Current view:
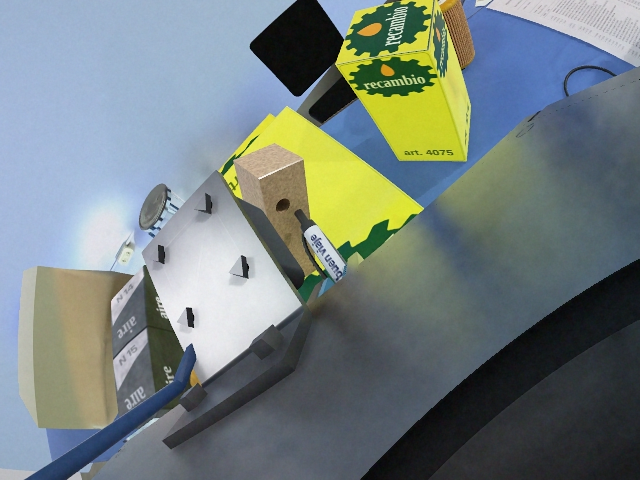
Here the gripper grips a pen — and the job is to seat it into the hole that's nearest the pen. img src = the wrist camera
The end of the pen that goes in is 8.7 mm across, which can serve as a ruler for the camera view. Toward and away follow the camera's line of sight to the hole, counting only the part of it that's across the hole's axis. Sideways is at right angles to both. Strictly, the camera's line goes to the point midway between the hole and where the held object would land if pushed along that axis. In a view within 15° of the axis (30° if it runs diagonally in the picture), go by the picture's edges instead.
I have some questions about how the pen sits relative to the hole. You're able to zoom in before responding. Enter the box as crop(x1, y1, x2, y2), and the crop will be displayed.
crop(240, 160, 340, 260)
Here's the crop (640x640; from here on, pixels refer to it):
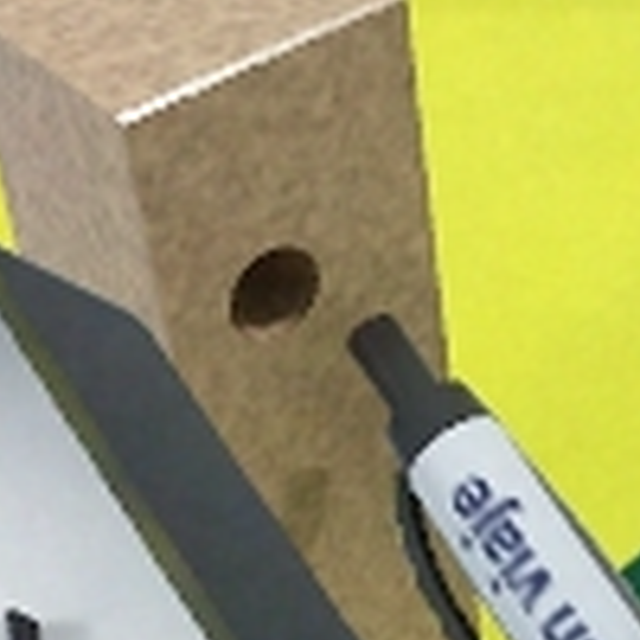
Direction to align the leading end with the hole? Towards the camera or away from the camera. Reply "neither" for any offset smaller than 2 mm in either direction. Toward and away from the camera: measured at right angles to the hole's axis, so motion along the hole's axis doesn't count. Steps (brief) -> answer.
Leading end at x=371, y=334, hole at x=275, y=294
Gap along the axis ≈ 5.5 mm
Pushed straight in, it lands at x=336, y=308
Its miss has a component of 57.4 px away from the camera
Scale that way ≈ 8.02 px/mm
Offset = 57.4 / 8.02 = 7.2 mm
Final answer: towards
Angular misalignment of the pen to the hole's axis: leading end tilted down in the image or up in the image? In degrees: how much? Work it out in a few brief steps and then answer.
Leading end at x=371, y=334
30 mm back along its center line: x=550, y=587
If it were straight, that would be at x=593, y=498
The difference has a component of 97.9 px down in the image
At about 12.46 px/mm, that's 97.9 / 12.46 = 7.9 mm
Its back end leans asin(7.9 / 30) = 15° that way, so its leading end points up in the image
Final answer: up, 15 deg
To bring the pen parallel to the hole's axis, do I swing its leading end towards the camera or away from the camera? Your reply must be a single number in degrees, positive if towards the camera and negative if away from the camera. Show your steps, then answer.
If it were straight, the pen would be seen about 47° from end-on
It's seen about 57° from end-on
Its back end leans 57 - 47 = 10° away from the camera, so its leading end points towards the camera
Final answer: -10
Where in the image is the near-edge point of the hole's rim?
x=243, y=271
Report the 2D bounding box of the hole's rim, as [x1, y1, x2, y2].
[230, 245, 318, 343]
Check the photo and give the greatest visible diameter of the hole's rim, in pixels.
106 px
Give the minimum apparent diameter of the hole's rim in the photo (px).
76 px
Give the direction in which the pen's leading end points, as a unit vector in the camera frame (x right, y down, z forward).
[-0.52, -0.73, 0.46]
